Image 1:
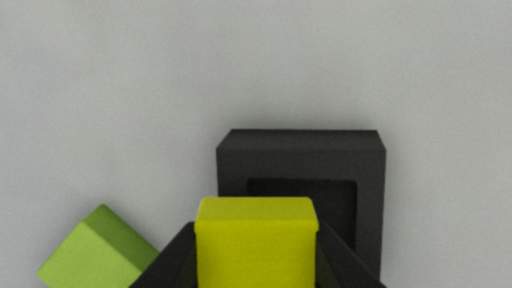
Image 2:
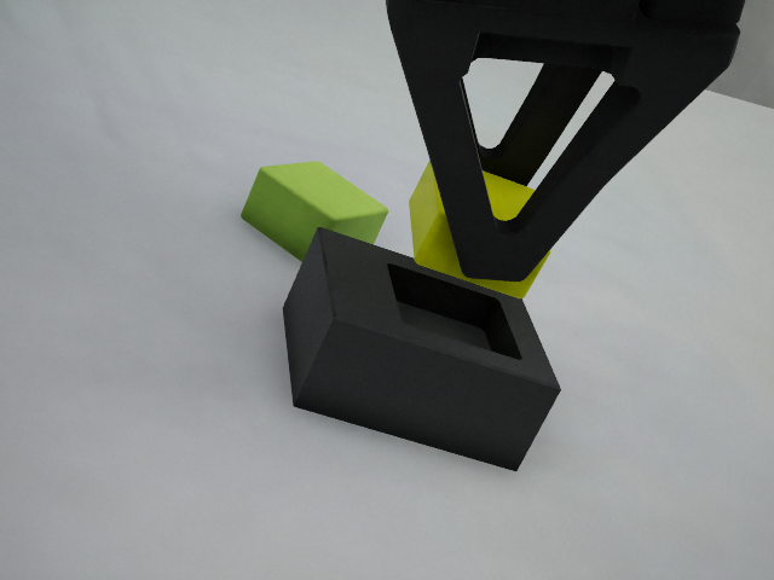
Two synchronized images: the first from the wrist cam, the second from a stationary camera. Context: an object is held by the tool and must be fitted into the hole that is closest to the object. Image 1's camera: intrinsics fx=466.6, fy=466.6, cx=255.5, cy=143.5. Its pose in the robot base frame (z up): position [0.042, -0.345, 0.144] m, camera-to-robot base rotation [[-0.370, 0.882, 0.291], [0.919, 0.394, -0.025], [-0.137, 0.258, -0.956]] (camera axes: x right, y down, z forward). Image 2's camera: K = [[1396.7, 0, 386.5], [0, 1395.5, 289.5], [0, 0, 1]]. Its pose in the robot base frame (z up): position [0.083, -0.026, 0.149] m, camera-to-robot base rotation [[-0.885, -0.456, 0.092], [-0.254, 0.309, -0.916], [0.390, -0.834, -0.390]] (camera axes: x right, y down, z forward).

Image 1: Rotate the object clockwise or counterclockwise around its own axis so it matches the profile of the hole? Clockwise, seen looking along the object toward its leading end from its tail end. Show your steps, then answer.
Across its leading end, its midline runs from (202, 246) to (310, 246)
Matched to the hole, that would run from (202, 247) to (310, 245)
So it's rolled about 2° clockwise
So: counterclockwise
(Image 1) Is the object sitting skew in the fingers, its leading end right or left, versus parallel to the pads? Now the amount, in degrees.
0°
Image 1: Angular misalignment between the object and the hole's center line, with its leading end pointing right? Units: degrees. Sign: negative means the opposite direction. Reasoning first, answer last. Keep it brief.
Leading end at (256, 246)
10 mm back along its center line: (256, 266)
If it were straight, that would be at (250, 265)
The difference has a component of 5.8 px right
At about 4.17 px/mm, that's 5.8 / 4.17 = 1.4 mm
Its tail end leans asin(1.4 / 10) = 8° that way, so its leading end points left
So: -8
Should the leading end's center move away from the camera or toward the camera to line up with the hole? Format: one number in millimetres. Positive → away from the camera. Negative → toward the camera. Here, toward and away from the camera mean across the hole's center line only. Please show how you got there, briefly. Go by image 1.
Image 1: leading end at (256, 246), hole at (300, 230)
Image 2: leading end at (464, 250), hole at (453, 310)
Let g be the gap along the axis, d the offset away from image 1's camera, and s the offset to the right in image 1
s ≈ -11.0 mm
In image 1 it looks 5.5 mm out along the axis: 0.43 g + 0.9 d + 0.09 s = 5.5
In image 2 it looks 13.9 mm out along the axis: 0.92 g - 0.07 d - 0.38 s = 13.9
Solving: g = 10.7 mm, d = 2.1 mm
So: -2.1
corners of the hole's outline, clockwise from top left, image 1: (246, 177), (357, 180), (354, 281), (249, 275)
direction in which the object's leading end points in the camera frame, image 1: [0.00, -0.27, 0.96]
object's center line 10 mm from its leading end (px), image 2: (482, 217)
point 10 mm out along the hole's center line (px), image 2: (470, 274)
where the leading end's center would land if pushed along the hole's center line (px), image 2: (445, 288)
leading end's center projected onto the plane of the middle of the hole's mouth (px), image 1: (261, 228)
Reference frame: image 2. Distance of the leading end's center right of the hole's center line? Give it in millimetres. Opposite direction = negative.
-3.8
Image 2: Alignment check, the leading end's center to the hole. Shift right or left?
right
